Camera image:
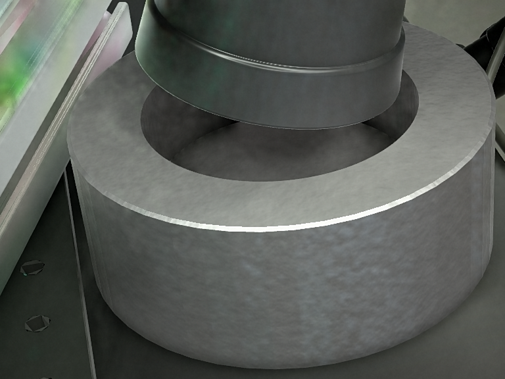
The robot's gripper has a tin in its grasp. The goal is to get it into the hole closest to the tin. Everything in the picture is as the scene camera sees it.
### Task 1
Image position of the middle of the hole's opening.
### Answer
(278, 103)

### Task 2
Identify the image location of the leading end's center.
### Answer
(267, 63)

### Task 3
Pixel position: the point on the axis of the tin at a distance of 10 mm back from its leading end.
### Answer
(273, 31)

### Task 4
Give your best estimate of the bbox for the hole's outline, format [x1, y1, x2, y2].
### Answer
[140, 38, 418, 181]

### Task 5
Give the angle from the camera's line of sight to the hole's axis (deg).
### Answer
60

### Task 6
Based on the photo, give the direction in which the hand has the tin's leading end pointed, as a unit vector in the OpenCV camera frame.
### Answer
[-0.15, 0.84, 0.52]

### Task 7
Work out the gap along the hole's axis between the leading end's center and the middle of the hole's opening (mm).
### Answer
9.2

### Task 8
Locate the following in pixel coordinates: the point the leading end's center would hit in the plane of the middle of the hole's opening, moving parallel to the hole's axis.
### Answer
(270, 91)

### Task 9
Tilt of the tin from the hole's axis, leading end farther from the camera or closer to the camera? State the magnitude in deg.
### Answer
2° closer

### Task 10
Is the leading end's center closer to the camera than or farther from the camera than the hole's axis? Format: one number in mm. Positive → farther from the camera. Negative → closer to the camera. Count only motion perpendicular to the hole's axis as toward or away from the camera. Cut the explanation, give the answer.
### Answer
6.8

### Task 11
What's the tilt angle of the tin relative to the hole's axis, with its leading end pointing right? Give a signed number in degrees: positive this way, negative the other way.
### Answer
-14

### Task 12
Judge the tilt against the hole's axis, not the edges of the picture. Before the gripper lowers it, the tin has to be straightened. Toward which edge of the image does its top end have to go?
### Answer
Left
